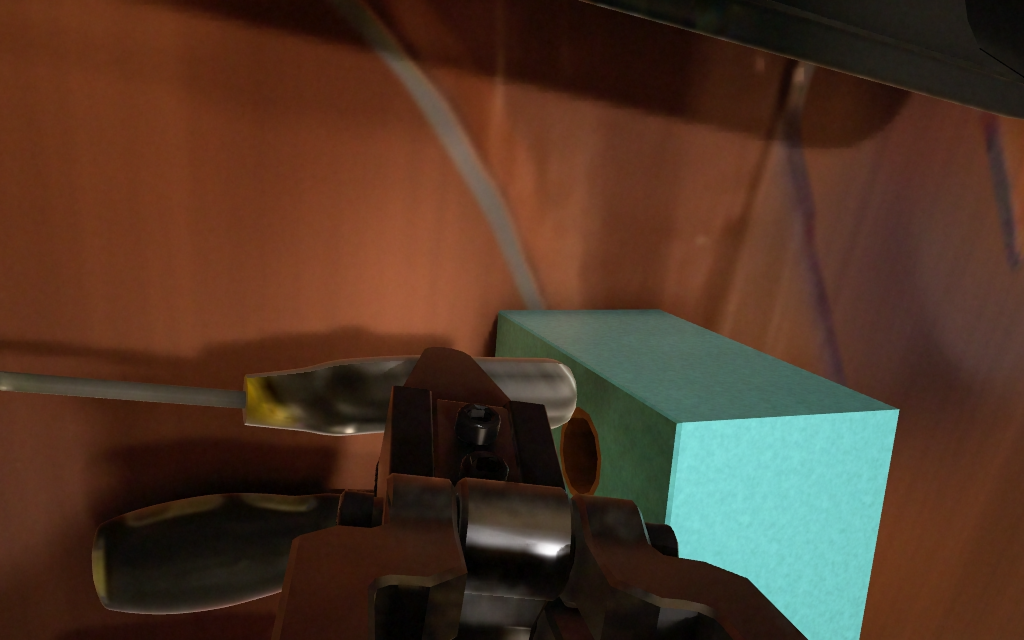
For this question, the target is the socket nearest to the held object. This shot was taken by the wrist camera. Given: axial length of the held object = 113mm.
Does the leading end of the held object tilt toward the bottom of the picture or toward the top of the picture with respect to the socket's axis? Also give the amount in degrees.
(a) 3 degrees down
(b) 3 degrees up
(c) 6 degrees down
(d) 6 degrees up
a
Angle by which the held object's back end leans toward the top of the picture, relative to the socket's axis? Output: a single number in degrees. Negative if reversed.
+3
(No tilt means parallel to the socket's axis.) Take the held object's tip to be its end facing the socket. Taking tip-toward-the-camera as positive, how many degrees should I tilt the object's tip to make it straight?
2 degrees
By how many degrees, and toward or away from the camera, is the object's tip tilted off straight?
2 degrees, away from the camera.
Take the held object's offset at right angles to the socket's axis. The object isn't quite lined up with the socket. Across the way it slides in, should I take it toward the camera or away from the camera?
away
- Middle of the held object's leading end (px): (567, 394)
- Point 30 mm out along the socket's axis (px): (428, 465)
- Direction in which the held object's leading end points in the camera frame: [0.92, 0.04, 0.39]
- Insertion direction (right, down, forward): [0.93, -0.01, 0.37]
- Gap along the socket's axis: 7.1 mm
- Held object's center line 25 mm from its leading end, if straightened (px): (432, 400)
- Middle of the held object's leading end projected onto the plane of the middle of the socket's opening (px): (602, 392)
